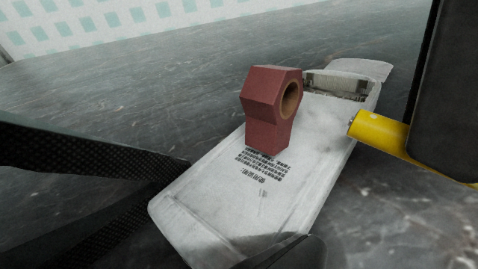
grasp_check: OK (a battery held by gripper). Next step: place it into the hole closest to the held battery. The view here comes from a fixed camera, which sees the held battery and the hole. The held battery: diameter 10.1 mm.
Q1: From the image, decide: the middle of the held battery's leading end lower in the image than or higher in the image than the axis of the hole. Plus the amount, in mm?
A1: Lower, 2.5 mm
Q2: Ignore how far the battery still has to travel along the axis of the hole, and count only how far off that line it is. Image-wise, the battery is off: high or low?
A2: Low
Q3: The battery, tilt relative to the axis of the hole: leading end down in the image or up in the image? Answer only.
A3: Up
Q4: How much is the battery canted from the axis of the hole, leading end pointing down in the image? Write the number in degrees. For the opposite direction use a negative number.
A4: -8
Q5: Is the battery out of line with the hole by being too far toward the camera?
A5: No
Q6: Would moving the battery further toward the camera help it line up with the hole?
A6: Yes
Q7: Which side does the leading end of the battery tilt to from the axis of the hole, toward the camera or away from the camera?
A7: Toward
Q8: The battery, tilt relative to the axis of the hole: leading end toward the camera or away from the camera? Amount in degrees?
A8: Toward, 4 degrees
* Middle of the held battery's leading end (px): (349, 120)
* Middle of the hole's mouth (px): (290, 99)
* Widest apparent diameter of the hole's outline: 35 px
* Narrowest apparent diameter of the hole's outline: 14 px
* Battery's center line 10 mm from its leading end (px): (381, 133)
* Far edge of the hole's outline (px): (296, 101)
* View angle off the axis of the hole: 66 degrees
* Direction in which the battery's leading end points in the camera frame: [-0.77, -0.43, 0.48]
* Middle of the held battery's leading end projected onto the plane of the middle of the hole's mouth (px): (292, 106)
